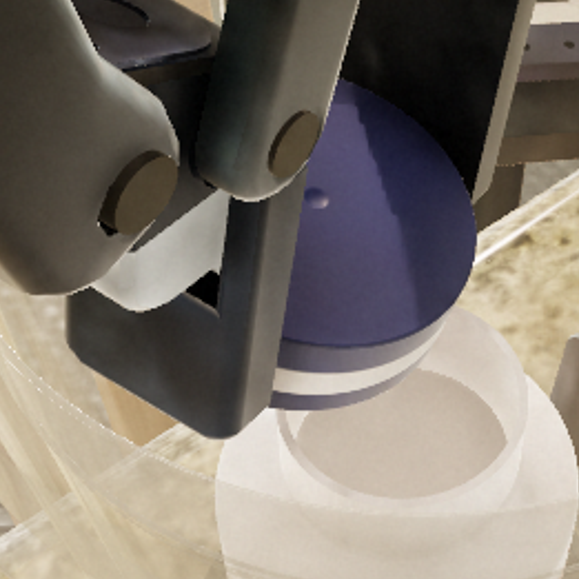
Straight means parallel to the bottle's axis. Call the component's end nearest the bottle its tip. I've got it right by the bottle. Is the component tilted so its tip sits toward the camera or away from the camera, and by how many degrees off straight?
Tip away from the camera, 4.6°
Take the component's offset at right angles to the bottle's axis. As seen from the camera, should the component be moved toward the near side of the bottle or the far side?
near
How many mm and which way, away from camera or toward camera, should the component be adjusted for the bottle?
9.9 mm toward the camera.
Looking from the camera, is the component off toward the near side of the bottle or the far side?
Far side
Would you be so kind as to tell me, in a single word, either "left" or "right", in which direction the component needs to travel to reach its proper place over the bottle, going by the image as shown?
right
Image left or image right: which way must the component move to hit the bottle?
Image right
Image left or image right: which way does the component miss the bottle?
Image left
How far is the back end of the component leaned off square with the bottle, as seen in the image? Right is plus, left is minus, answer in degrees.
17.7°
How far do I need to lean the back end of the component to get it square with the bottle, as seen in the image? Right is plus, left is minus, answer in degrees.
-17.7°
